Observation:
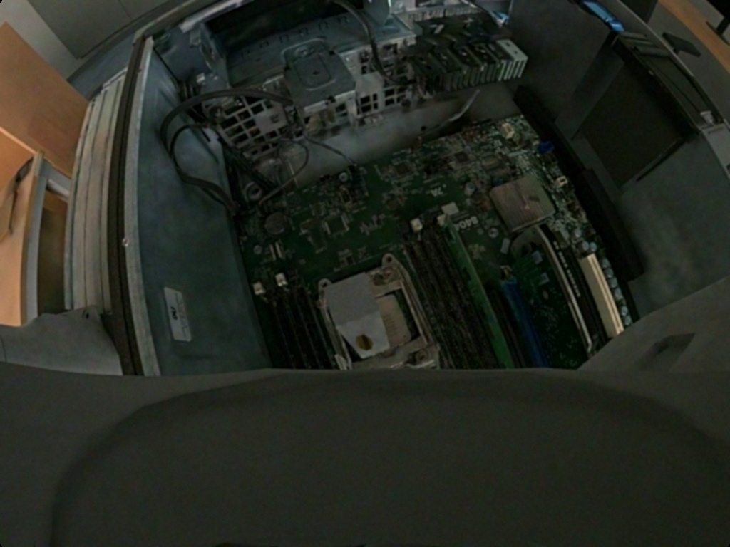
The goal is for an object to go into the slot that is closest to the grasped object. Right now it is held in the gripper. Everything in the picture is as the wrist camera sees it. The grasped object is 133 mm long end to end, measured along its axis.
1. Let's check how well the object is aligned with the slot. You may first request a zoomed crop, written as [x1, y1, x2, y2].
[240, 290, 380, 430]
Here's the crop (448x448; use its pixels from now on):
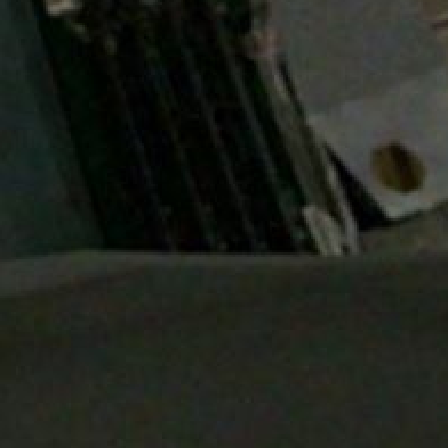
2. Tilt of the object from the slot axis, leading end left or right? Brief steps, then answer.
Leading end at (329, 222)
10 mm back along its center line: (357, 283)
If it were straight, that would be at (351, 285)
The difference has a component of 6.7 px right
At about 6.86 px/mm, that's 6.7 / 6.86 = 1.0 mm
Its tail end leans asin(1.0 / 10) = 6° that way, so its leading end points left
=> left
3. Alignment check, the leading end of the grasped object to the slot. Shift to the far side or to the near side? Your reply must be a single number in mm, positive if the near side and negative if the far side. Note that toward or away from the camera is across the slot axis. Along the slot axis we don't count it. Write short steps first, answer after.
Leading end at (329, 222), slot at (400, 171)
Gap along the axis ≈ 7.0 mm
Pushed straight in, it lands at (314, 179)
Its miss has a component of 19.7 px to the near side
Scale that way ≈ 1.52 px/mm
Offset = 19.7 / 1.52 = 13.0 mm
=> -13.0
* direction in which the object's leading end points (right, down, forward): [-0.42, -0.81, 0.40]
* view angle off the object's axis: 79°
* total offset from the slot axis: 18.4 mm
